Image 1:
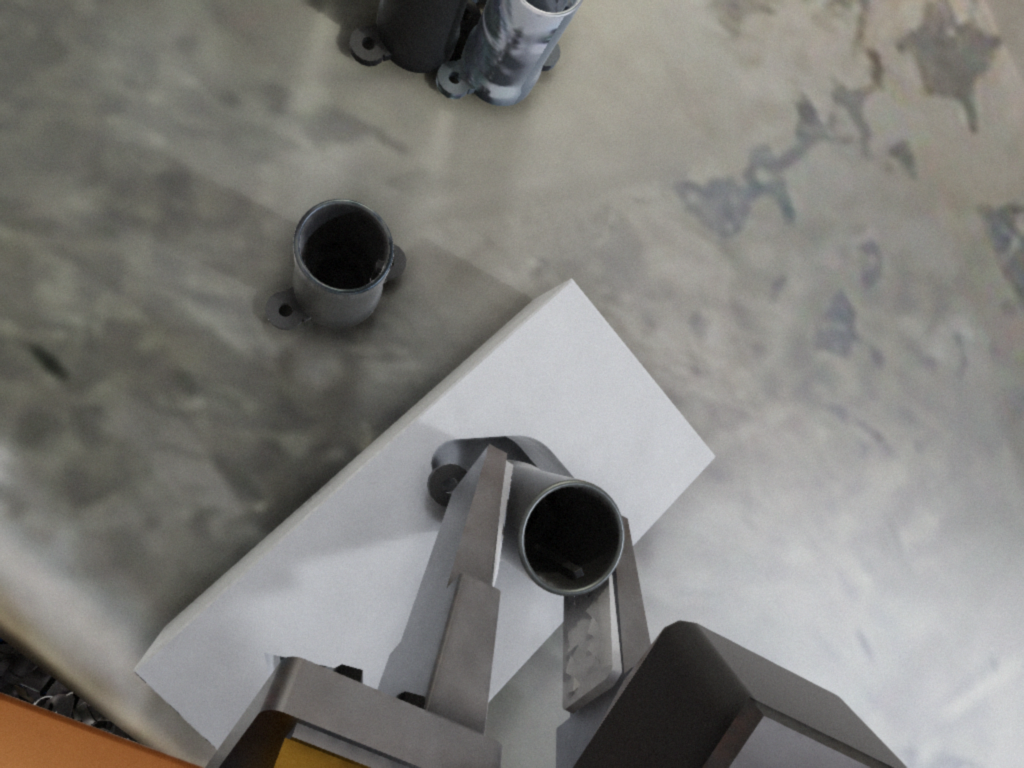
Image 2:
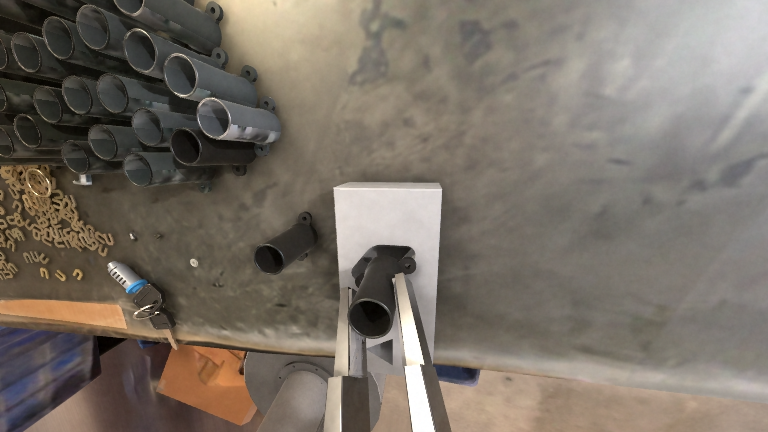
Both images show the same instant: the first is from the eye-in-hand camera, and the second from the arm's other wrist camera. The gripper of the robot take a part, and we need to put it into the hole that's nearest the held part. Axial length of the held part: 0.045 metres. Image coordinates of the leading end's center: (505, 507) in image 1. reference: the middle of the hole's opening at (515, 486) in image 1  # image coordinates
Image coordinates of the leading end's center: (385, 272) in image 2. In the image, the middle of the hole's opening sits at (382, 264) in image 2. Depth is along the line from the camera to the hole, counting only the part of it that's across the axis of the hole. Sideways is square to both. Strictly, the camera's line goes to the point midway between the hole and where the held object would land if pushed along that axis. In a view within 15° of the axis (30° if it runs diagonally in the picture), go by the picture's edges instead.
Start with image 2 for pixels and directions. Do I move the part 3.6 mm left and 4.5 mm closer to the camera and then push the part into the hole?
Yes. It's already straight, so go ahead.
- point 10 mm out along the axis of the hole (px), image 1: (527, 490)
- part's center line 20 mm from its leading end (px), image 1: (530, 518)
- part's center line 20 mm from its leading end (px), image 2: (379, 289)
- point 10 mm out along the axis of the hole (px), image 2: (379, 271)
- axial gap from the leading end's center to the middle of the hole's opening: 0.5 mm
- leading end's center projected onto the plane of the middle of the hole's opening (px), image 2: (385, 272)
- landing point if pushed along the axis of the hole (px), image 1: (504, 507)
